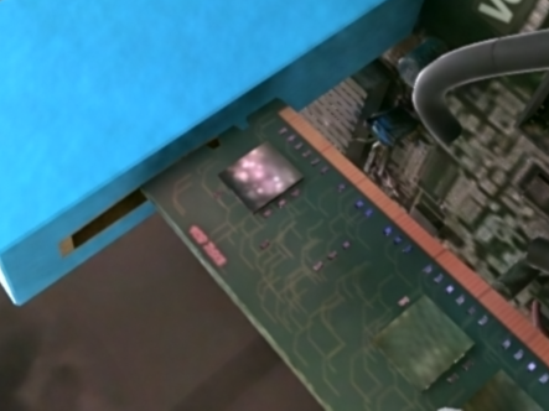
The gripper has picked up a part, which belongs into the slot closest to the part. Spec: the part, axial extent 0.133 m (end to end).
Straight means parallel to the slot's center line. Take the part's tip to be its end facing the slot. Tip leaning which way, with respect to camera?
Away from the camera.
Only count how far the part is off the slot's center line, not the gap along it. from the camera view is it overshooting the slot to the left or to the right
to the right
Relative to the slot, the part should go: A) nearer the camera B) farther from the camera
B
